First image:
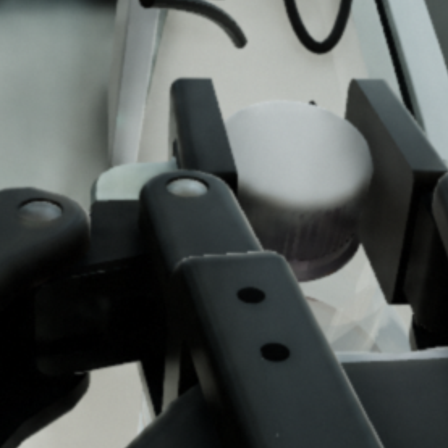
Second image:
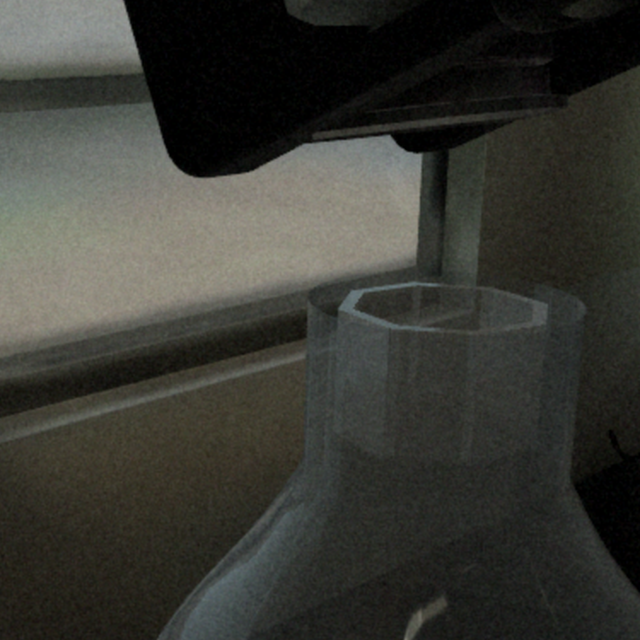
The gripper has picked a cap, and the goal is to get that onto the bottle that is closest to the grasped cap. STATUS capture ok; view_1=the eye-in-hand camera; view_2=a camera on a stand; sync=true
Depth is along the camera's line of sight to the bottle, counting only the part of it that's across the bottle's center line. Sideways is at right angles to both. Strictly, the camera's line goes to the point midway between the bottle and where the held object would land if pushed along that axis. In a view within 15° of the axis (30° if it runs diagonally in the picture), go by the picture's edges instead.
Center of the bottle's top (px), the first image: [323, 262]
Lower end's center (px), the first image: [279, 222]
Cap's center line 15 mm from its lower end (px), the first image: [292, 155]
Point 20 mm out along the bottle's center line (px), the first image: [345, 198]
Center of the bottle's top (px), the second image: [443, 306]
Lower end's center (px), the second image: [406, 131]
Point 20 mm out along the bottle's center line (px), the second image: [456, 103]
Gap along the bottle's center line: 18.5 mm
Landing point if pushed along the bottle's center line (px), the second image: [396, 333]
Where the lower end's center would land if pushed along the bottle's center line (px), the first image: [264, 280]
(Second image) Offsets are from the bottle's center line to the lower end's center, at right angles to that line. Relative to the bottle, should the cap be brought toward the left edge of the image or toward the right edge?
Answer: It should be brought toward the right edge.
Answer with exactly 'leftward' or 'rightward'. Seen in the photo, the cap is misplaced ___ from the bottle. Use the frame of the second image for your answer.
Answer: leftward
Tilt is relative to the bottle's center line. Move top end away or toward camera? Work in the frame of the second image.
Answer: toward
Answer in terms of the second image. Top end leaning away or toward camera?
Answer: away
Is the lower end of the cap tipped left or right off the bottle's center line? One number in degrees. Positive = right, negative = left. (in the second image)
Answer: +8
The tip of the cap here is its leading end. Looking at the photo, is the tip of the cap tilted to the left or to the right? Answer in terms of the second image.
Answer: To the right.
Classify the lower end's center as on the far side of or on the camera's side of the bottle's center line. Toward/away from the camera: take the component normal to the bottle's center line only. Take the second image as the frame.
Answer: Camera's side
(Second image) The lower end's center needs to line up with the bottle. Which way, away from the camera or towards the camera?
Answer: Away
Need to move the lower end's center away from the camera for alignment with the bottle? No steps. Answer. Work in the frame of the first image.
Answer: Yes
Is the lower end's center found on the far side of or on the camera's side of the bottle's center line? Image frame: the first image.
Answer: Camera's side
